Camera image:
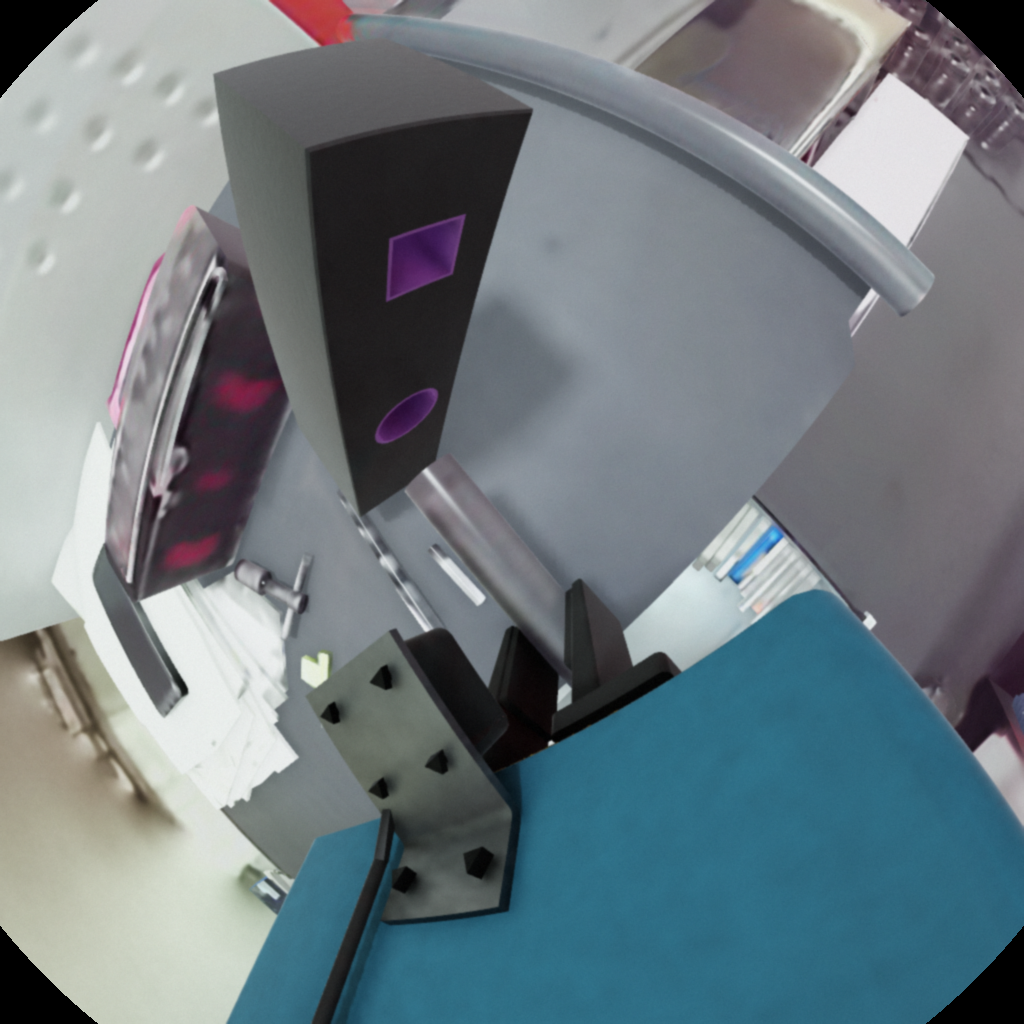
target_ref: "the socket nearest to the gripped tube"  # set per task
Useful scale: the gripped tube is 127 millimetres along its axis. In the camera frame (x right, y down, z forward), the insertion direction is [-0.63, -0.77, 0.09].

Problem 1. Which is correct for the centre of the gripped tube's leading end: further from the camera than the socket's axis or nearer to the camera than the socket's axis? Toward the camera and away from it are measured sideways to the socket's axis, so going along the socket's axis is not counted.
Nearer
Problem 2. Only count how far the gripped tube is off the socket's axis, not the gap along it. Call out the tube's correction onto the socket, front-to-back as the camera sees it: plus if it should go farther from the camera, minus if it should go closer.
+2.4 mm
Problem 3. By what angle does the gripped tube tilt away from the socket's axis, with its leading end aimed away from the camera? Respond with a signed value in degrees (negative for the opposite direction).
-6.4
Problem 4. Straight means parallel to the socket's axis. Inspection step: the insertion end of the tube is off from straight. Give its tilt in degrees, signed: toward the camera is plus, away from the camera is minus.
6.4°
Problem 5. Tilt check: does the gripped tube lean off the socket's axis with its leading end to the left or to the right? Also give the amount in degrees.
Left, 0.9°
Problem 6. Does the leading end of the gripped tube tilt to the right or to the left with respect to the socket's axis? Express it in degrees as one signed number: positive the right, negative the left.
-0.9
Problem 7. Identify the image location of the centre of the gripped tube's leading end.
(425, 469)
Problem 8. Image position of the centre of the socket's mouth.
(407, 416)
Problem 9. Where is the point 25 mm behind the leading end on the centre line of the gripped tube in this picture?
(471, 526)
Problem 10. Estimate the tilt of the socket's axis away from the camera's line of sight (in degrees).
67.2°
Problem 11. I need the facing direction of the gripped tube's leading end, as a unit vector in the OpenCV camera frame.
[-0.63, -0.77, -0.02]
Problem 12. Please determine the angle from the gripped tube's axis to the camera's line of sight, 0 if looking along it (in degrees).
80.2°
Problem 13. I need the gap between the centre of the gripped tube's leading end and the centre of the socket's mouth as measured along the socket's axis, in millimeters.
20.7 mm
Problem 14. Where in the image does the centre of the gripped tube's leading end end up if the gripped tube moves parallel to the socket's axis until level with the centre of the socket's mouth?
(391, 425)
